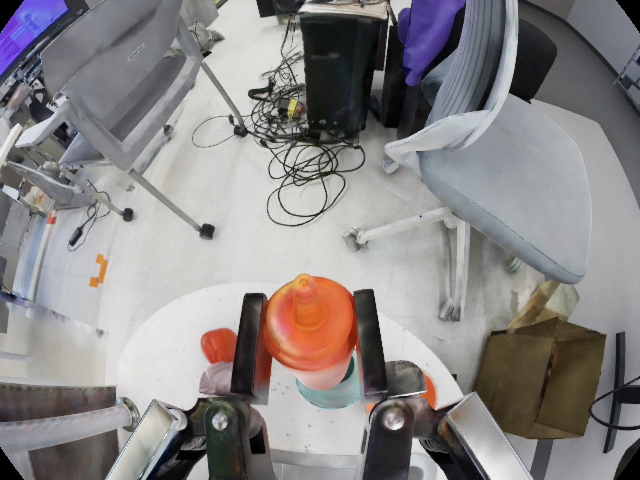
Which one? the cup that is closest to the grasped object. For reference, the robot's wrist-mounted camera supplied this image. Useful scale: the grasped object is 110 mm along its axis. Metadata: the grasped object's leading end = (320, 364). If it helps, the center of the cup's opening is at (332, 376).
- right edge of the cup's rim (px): (367, 375)
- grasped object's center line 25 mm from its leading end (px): (319, 359)
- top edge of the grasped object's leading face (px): (320, 338)
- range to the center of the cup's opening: 17.9 cm

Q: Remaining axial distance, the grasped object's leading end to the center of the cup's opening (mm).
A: Can't tell exactly when looking along the axis: probably 0 to 12 mm. A side view would help.

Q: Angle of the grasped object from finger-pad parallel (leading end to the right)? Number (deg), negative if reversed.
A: -3

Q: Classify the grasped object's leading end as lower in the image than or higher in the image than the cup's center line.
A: higher

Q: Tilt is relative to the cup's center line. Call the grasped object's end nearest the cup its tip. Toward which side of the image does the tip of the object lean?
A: Left

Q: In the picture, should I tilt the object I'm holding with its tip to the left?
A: No

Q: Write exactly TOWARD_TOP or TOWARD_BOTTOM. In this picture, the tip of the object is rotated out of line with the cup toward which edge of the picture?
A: TOWARD_BOTTOM

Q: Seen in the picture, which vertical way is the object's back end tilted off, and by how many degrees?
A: Up, 12°
